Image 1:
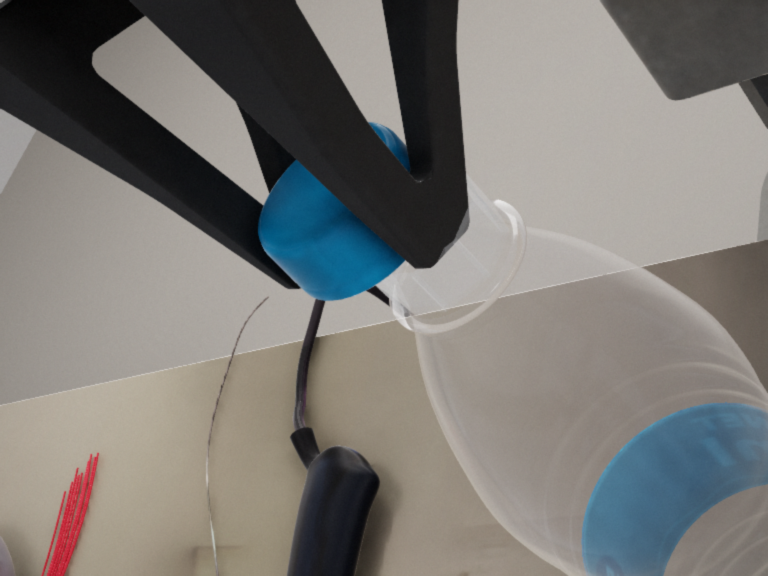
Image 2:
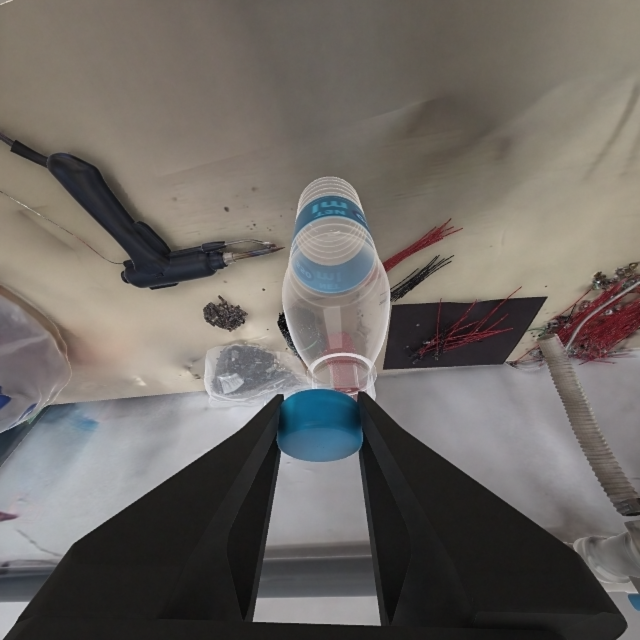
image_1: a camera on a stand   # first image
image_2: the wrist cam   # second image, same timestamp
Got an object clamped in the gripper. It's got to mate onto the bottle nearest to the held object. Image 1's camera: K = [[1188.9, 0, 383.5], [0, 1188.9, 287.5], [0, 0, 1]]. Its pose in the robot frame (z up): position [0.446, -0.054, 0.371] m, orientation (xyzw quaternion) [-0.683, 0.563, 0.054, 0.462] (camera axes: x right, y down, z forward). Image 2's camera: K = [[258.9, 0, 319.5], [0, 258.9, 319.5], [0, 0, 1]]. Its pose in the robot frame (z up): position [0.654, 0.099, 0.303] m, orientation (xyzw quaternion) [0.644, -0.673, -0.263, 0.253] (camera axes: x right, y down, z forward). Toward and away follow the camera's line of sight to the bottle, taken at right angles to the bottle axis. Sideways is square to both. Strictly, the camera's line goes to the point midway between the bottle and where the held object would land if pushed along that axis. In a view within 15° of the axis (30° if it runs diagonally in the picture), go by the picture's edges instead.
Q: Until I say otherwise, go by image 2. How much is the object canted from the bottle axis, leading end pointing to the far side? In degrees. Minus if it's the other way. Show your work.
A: Leading end at x=319, y=411
10 mm back along its center line: x=319, y=435
If it were straight, that would be at x=319, y=435
The difference has a component of 0.3 px to the near side
At about 1.13 px/mm, that's 0.3 / 1.13 = 0.3 mm
Its tail end leans asin(0.3 / 10) = 2° that way, so its leading end points to the far side
=> 2

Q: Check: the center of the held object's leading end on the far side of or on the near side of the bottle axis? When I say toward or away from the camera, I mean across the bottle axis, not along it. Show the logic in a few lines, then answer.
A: Image 2: leading end at x=319, y=411, bottle at x=343, y=403
Image 1: leading end at x=368, y=232, bottle at x=416, y=224
Let g be the gap along the axis, d the offset away from image 2's camera, and s the offset to the right in image 2
s ≈ -9.8 mm
In image 2 it looks 2.6 mm out along the axis: 0.87 g + 0.49 d + 0.02 s = 2.6
In image 1 it looks 5.3 mm out along the axis: 0.83 g - 0.33 d - 0.44 s = 5.3
Solving: g = 2.0 mm, d = 2.1 mm
=> far side
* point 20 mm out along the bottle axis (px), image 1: x=351, y=156
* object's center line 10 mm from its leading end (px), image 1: x=336, y=199
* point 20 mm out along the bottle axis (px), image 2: x=347, y=454
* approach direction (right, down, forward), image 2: [0.00, -0.68, 0.73]
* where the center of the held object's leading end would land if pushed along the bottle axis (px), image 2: x=319, y=406
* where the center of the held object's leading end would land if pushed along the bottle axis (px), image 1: x=374, y=239
